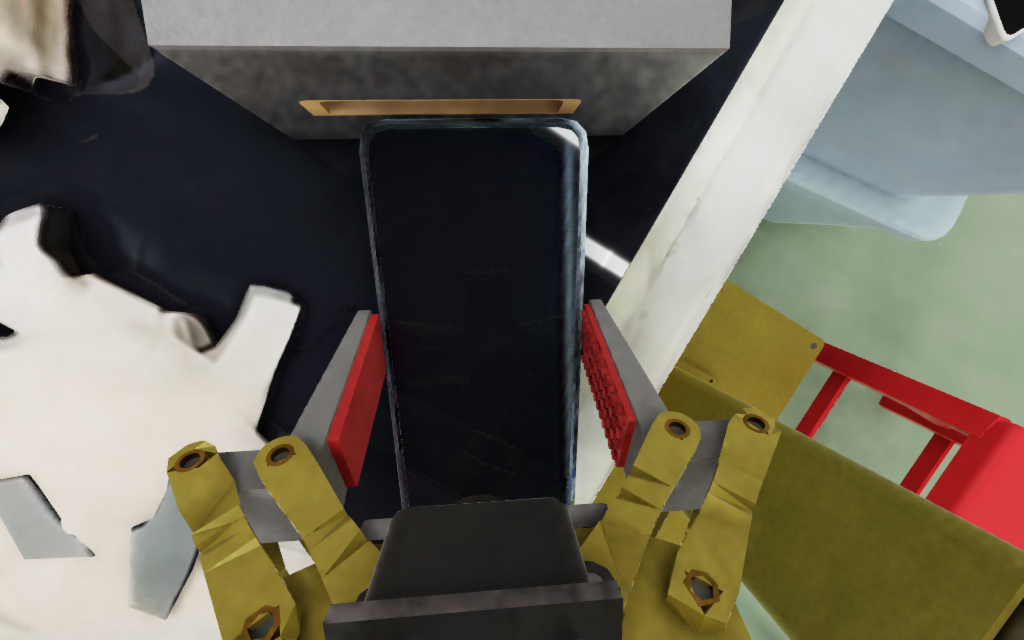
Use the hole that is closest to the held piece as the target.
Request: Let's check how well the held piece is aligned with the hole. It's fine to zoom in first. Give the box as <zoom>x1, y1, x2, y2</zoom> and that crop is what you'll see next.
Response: <zoom>140, 10, 740, 610</zoom>
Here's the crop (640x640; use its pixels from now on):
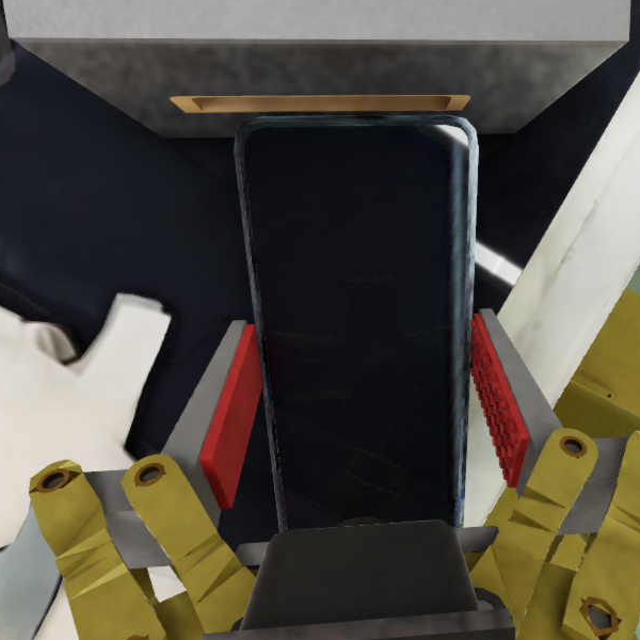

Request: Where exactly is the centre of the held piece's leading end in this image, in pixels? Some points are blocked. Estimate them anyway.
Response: (356, 117)

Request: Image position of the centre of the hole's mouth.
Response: (325, 103)

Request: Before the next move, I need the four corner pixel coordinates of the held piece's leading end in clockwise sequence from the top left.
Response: (241, 115), (467, 111), (460, 119), (251, 123)

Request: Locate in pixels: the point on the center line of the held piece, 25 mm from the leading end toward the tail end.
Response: (359, 199)

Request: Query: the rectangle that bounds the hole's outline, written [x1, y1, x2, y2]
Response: [188, 95, 453, 111]

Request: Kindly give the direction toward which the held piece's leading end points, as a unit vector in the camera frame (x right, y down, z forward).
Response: [-0.03, -0.97, -0.24]

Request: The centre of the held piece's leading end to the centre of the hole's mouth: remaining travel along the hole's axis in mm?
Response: 4 mm

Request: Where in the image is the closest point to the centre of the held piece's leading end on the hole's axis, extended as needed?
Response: (326, 115)

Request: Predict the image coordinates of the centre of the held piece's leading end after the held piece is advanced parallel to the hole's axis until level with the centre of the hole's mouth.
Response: (355, 105)

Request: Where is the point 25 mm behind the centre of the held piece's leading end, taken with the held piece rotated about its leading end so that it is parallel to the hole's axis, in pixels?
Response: (360, 199)

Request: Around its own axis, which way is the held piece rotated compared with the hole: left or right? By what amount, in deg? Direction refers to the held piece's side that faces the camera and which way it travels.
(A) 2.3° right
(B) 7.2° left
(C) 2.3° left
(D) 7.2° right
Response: C

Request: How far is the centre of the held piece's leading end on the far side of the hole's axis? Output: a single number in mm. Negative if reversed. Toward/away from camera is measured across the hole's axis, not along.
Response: 2

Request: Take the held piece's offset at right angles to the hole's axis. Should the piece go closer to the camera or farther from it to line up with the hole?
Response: Closer

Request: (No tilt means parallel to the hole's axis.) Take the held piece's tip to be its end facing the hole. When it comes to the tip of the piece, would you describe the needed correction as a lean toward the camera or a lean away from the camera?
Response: Away

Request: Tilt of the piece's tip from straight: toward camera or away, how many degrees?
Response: Toward, 5.1°

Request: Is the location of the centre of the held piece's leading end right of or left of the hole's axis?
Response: right

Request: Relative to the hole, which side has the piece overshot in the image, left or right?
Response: Right
